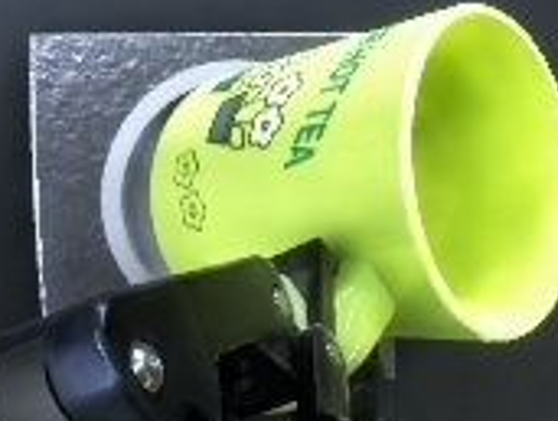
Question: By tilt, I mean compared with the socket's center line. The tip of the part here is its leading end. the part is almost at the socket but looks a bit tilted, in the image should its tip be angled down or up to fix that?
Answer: its tip should be angled up.

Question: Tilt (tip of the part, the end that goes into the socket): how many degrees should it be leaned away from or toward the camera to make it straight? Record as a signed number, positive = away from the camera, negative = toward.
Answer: 23°

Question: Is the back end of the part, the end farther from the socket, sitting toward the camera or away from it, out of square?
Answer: Away from it

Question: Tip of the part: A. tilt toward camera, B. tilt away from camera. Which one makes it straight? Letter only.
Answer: B
